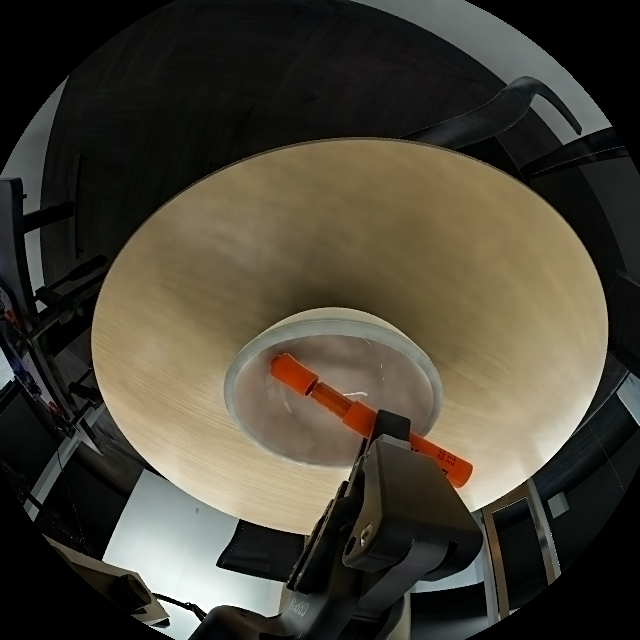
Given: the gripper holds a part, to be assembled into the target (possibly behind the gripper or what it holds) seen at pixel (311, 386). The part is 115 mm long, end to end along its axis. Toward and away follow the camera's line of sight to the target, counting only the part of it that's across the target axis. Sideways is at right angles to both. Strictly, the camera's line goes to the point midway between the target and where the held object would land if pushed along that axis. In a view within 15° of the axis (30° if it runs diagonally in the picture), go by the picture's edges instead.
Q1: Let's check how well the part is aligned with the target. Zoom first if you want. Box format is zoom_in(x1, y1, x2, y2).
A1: zoom_in(280, 350, 380, 450)
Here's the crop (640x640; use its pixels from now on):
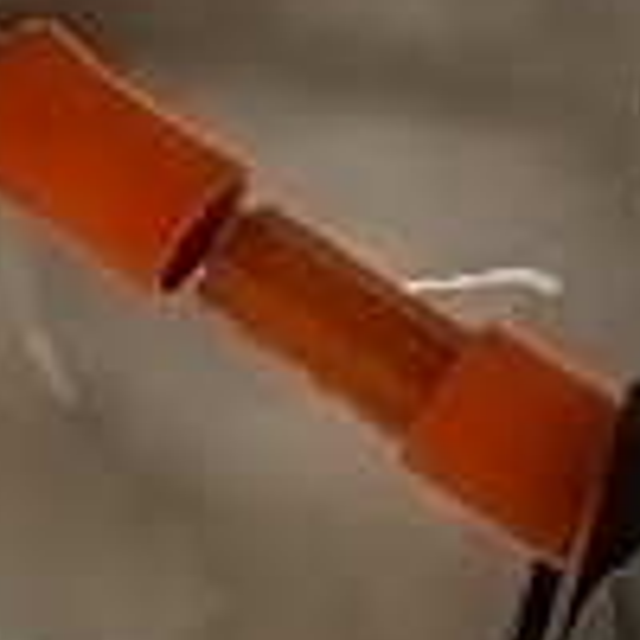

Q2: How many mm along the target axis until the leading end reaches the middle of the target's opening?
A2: 3 mm

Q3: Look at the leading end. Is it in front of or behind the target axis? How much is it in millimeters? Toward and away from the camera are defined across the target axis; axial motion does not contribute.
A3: Hard to tell from this view: somewhere between 4 mm in front and 10 mm behind. A closer look or another angle would help.

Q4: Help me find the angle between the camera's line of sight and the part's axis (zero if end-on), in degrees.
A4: 72

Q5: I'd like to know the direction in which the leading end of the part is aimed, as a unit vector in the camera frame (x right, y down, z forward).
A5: [-0.79, -0.43, 0.44]

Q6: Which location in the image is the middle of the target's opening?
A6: [203, 235]

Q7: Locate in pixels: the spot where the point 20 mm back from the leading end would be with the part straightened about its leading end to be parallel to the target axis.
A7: [393, 359]

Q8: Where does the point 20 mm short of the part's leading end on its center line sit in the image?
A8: [389, 359]

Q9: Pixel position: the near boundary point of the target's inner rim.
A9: [190, 226]

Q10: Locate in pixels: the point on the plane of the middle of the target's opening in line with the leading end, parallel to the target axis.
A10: [209, 240]

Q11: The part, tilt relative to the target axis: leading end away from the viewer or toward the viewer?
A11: away

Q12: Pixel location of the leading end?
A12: [234, 256]

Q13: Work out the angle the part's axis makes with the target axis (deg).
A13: 7
